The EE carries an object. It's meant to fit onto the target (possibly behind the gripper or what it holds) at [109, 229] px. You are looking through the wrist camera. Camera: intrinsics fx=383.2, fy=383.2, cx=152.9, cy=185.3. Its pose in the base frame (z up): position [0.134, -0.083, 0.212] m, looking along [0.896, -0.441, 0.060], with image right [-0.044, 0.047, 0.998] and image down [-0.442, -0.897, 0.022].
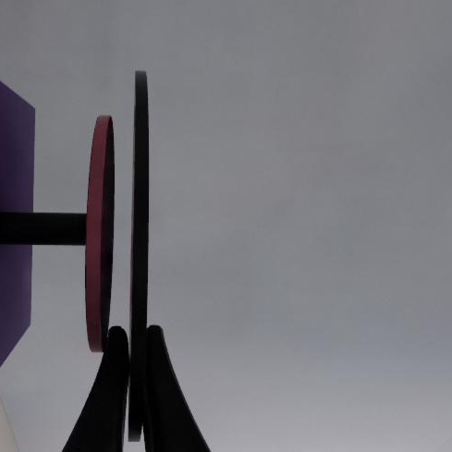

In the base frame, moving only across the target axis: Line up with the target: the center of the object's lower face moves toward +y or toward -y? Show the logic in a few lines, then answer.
Move toward the bottom of the picture ≈ -5.2 mm, along [-0.56, -0.83, 0.00]
Move further from the camera ≈ -31.5 mm, along [0.83, -0.56, 0.00]
y: -5.2 × -0.83 + -31.5 × -0.56 = 22.0 mm
So: +y
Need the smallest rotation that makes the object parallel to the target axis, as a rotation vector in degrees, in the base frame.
[0, 0, 0]
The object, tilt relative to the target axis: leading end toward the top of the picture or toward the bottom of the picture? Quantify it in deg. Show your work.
Leading end at [131, 243]
10 mm back along its center line: [153, 243]
If it were straight, that would be at [153, 243]
The difference has a component of 0.0 px toward the top of the picture
At about 2.22 px/mm, that's 0.0 / 2.22 = 0.0 mm
Its back end leans asin(0.0 / 10) = 0° that way
So: 0°
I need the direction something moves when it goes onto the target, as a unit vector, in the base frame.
[0.00, 0.00, -1.00]
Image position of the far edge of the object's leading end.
[131, 241]
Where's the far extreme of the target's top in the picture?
[113, 231]
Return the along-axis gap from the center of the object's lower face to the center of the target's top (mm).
8.6 mm
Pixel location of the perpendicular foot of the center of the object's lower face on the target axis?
[132, 230]
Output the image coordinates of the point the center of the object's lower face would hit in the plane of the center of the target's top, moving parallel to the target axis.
[112, 242]
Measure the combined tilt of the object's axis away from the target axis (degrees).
0°
